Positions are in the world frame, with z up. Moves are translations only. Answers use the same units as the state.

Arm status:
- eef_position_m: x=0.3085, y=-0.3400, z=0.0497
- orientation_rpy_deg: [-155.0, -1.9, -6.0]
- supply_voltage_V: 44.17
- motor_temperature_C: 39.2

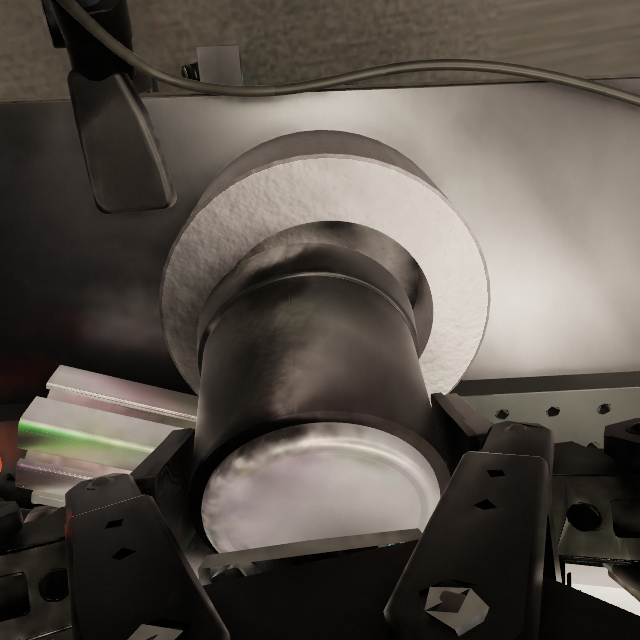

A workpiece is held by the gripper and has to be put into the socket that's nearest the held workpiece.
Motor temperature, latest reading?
39.2 C
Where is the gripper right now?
x=0.3085, y=-0.3400, z=0.0497
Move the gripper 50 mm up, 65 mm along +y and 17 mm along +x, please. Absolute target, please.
x=0.3255, y=-0.2750, z=0.0997
